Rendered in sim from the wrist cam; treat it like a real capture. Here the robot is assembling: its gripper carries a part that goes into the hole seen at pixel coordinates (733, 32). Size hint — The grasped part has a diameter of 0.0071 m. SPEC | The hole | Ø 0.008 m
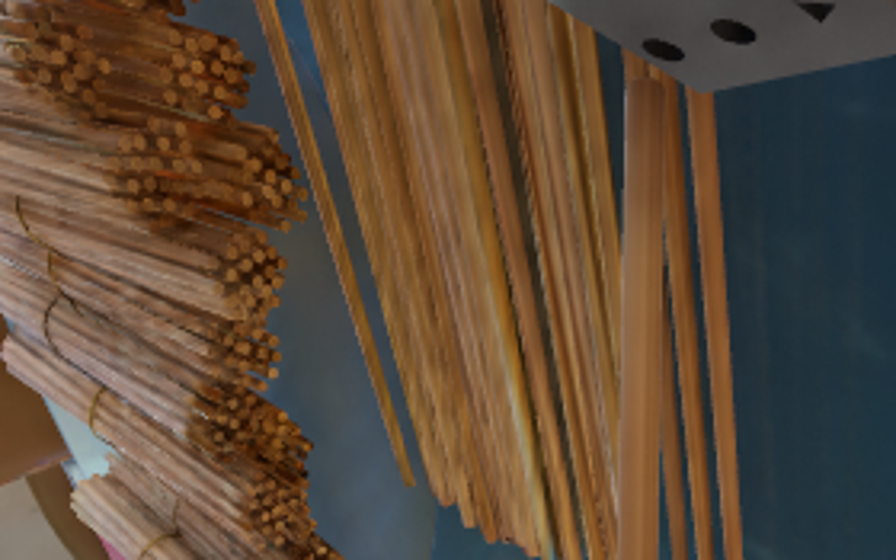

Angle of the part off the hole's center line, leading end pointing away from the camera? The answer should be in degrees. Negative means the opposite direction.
19
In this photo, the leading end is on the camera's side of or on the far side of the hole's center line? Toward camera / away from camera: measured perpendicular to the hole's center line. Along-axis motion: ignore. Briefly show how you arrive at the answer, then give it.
Leading end at [645, 89], hole at [733, 32]
Gap along the axis ≈ 8.8 mm
Pushed straight in, it lands at [657, 36]
Its miss has a component of 26.0 px away from the camera
Scale that way ≈ 2.55 px/mm
Offset = 26.0 / 2.55 = 10.2 mm
=> Far side
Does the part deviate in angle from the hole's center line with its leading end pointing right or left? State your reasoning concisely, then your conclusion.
Leading end at [645, 89]
50 mm back along its center line: [640, 358]
If it were straight, that would be at [581, 373]
The difference has a component of 55.3 px right
At about 5.66 px/mm, that's 55.3 / 5.66 = 9.8 mm
Its back end leans asin(9.8 / 50) = 11° that way, so its leading end points left
=> Left
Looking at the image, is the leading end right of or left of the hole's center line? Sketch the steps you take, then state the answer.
Leading end at [645, 89], hole at [733, 32]
Gap along the axis ≈ 8.8 mm
Pushed straight in, it lands at [657, 36]
Its miss has a component of 72.7 px left
Scale that way ≈ 5.9 px/mm
Offset = 72.7 / 5.9 = 12.3 mm
=> Left
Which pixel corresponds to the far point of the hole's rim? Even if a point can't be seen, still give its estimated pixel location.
[729, 42]
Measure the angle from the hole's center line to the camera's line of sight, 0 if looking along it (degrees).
68°
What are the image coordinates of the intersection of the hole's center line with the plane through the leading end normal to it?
[719, 87]
